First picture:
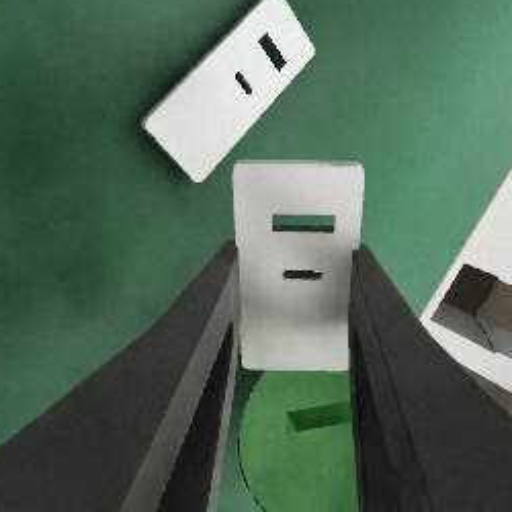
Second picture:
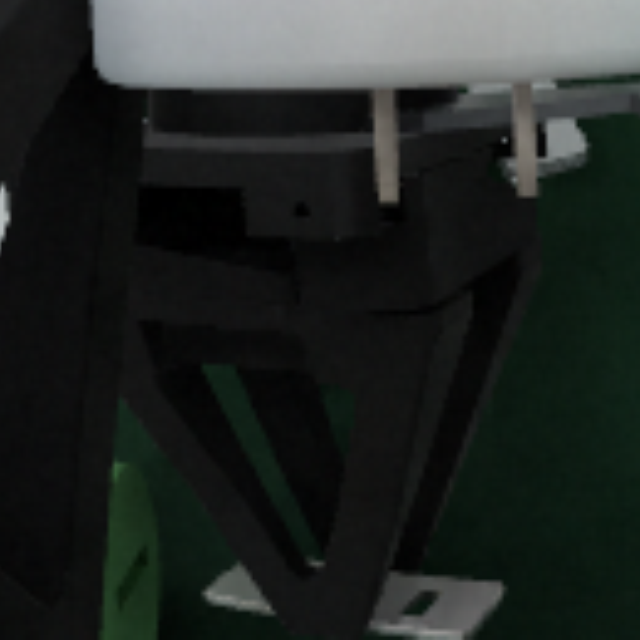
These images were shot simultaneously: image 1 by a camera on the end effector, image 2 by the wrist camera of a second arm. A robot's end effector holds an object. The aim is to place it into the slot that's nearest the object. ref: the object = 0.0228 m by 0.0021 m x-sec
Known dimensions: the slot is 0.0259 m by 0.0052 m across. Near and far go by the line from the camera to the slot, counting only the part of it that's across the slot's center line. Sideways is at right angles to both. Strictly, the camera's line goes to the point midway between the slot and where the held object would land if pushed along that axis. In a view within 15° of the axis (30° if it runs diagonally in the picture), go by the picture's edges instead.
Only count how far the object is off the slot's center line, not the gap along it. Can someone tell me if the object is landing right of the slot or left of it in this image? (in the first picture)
It's landing left of it.

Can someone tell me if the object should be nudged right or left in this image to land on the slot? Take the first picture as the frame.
It should be nudged right.

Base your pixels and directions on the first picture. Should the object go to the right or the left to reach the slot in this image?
The right

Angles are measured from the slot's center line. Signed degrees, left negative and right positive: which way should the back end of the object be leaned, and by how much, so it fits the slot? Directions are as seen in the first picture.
-18°

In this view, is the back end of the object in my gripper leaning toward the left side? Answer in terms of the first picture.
No

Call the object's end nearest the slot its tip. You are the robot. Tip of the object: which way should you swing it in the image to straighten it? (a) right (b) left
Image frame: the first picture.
a

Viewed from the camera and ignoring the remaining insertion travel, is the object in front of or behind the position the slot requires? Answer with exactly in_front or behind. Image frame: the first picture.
behind
